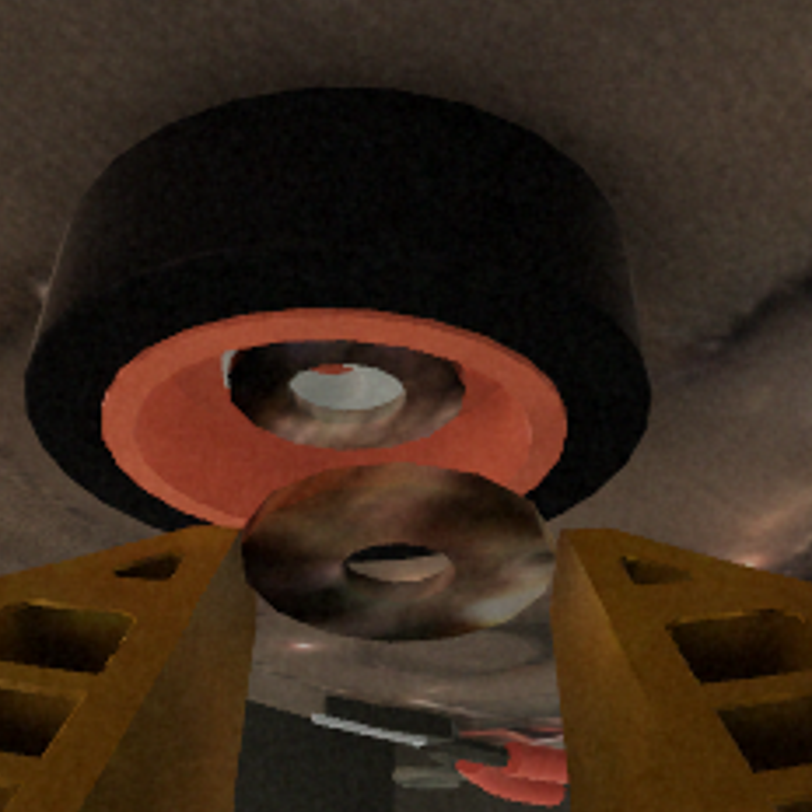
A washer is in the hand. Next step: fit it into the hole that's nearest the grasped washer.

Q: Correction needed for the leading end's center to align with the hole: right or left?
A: left
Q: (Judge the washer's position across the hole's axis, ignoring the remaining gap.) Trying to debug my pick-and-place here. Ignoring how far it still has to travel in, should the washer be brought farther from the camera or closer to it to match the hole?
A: Farther
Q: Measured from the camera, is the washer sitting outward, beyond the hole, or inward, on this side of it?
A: Inward
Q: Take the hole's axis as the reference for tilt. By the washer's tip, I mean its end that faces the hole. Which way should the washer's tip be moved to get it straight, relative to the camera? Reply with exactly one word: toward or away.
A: toward
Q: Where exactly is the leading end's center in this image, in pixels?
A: [397, 553]
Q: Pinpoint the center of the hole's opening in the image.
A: [330, 453]
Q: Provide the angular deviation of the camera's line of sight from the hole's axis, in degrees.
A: 63
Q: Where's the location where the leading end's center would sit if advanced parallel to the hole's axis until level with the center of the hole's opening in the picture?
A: [398, 429]
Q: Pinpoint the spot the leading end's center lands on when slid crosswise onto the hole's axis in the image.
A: [324, 572]
